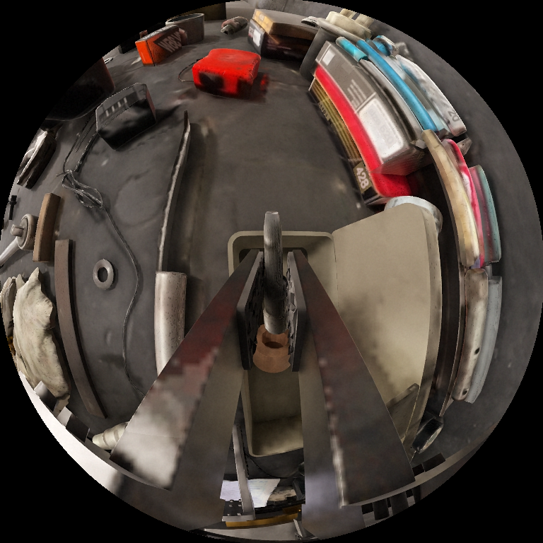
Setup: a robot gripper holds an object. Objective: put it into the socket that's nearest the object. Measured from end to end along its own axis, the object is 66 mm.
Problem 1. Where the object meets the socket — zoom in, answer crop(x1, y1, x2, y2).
crop(170, 230, 340, 400)
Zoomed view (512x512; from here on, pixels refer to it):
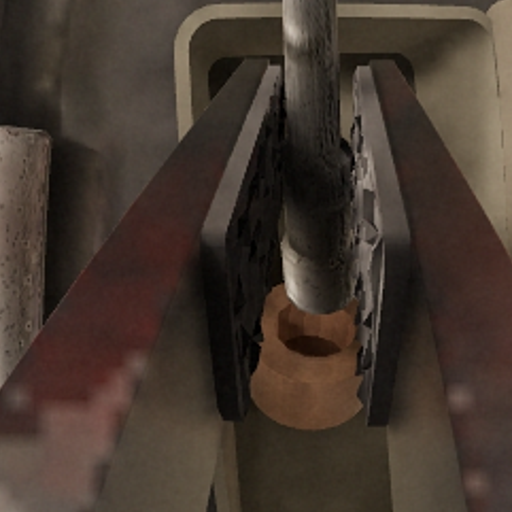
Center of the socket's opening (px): (315, 327)
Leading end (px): (320, 288)
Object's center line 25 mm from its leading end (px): (317, 196)
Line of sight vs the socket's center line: 39°
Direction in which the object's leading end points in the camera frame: [0.04, 0.80, 0.60]
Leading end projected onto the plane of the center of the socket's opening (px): (314, 338)
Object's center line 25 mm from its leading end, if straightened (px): (332, 186)
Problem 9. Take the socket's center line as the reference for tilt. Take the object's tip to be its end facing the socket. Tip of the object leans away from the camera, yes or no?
Yes
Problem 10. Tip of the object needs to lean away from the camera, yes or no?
No
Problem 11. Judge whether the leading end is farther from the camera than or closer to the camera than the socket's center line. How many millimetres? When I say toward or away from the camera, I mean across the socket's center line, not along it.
3.3 mm closer
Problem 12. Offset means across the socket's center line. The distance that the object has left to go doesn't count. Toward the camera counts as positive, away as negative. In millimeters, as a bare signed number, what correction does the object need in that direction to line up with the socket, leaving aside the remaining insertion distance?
-3.3
